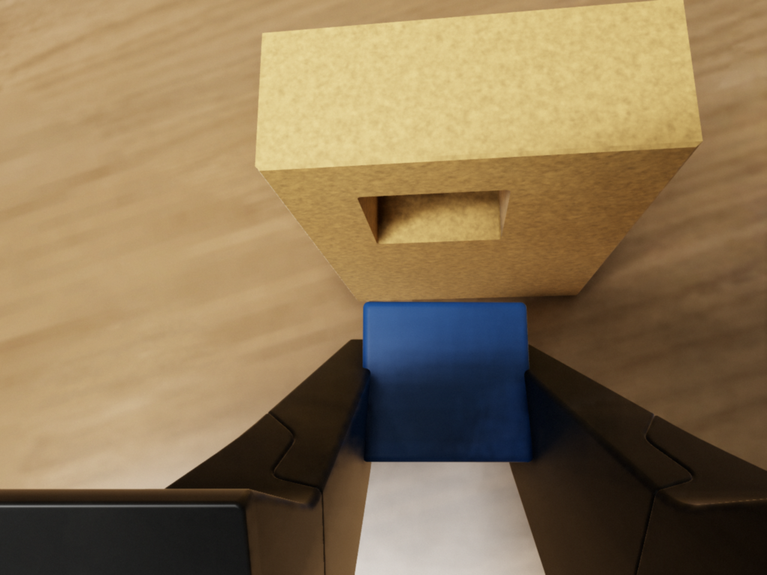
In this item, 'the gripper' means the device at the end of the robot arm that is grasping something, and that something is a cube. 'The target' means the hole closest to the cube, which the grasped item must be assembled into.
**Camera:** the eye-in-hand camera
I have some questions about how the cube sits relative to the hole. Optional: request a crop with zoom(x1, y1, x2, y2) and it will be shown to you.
zoom(180, 20, 630, 470)
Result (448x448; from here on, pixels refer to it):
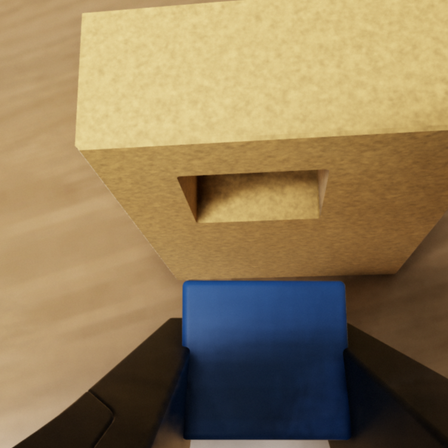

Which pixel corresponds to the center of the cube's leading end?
(256, 292)

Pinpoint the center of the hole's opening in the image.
(255, 199)

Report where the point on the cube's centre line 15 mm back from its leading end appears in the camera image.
(257, 379)

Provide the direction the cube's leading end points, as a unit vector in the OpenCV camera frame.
[0.00, -0.98, 0.20]

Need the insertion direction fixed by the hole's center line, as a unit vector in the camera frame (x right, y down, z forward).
[0.00, -0.97, 0.24]

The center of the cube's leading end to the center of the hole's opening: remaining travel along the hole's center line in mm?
20 mm

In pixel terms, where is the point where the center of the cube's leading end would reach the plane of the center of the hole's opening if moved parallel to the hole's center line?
(254, 188)

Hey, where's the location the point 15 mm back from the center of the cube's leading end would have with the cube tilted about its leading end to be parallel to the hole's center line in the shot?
(258, 379)

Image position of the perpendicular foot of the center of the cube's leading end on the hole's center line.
(257, 299)

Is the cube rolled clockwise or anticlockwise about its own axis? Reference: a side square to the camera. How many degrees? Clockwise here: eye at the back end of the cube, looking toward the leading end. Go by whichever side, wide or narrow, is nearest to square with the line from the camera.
5.6° clockwise

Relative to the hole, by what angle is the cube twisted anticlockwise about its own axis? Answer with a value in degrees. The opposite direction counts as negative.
-7.6

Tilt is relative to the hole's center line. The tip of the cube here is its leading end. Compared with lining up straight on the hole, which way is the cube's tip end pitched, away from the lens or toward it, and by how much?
Toward the lens, 2.1°

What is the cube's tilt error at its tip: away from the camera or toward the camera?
The tip is off by 2.1° toward the camera.

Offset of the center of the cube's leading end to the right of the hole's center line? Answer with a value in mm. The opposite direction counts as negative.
0

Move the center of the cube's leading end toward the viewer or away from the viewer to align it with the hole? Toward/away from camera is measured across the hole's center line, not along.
away
